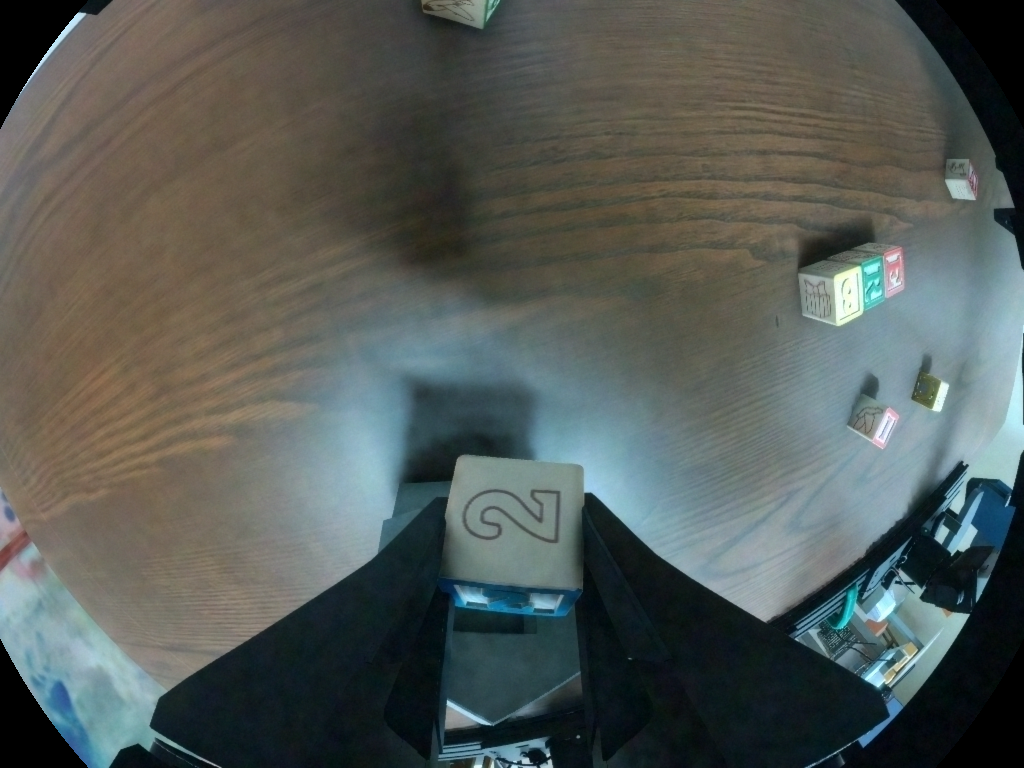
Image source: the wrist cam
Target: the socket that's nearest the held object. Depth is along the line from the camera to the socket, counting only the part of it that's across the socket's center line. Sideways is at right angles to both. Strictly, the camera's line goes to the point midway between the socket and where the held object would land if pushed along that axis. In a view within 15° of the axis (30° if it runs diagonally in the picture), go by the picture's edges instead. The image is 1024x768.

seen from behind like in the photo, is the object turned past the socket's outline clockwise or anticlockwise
clockwise
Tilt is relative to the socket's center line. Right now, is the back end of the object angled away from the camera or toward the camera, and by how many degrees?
Toward the camera, 10 degrees
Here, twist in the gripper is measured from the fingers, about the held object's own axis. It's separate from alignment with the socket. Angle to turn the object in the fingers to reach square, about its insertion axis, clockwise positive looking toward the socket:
-7°
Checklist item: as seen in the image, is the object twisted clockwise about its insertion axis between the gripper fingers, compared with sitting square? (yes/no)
Yes
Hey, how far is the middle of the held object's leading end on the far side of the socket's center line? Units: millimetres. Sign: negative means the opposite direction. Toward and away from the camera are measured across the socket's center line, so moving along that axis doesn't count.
-3
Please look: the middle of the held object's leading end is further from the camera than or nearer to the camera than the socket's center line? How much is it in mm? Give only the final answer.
nearer, 3 mm
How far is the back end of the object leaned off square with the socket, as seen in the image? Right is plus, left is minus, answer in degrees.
-9°
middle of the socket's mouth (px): [492, 592]
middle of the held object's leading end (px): [513, 561]
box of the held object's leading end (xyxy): [451, 508, 568, 617]
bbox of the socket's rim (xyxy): [446, 549, 537, 634]
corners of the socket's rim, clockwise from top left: [450, 549], [532, 555], [537, 634], [446, 630]
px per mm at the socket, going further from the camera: 2.6
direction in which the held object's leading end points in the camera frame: [0.00, 0.69, 0.72]
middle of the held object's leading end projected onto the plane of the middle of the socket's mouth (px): [490, 598]
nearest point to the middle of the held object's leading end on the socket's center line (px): [516, 553]
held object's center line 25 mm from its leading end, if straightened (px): [538, 519]
